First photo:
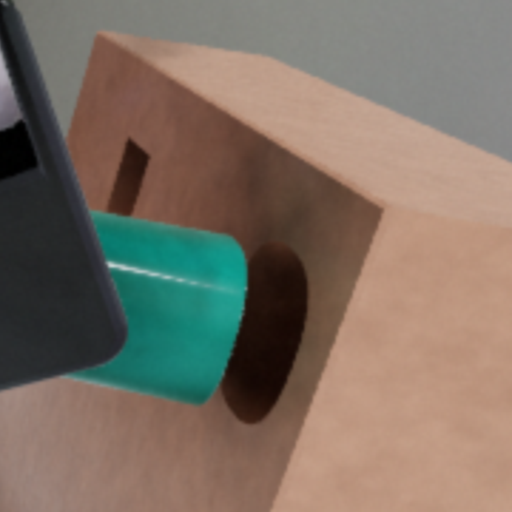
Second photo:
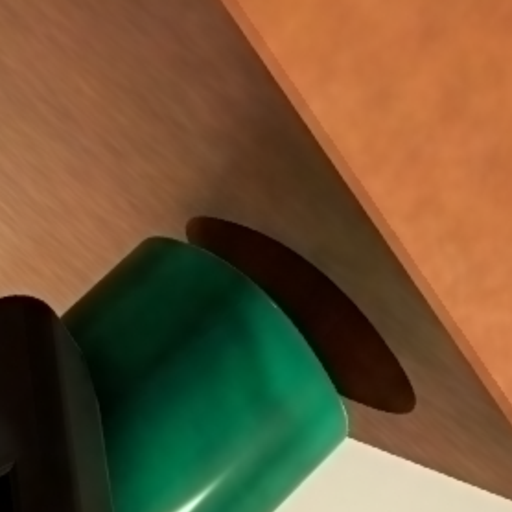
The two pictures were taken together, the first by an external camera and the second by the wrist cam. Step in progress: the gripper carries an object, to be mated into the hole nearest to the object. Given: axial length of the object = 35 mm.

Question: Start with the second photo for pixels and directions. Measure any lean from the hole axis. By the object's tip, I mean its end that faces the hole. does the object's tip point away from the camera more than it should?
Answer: yes
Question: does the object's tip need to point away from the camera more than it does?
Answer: no
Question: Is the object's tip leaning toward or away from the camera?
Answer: It's leaning away from the camera.
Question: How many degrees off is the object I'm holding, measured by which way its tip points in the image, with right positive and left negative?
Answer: 4°
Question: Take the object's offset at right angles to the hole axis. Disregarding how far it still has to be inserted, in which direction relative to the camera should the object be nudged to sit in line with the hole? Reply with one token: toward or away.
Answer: away
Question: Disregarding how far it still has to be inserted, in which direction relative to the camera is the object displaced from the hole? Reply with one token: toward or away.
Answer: toward
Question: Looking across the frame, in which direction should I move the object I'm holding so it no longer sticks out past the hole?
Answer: To the right.
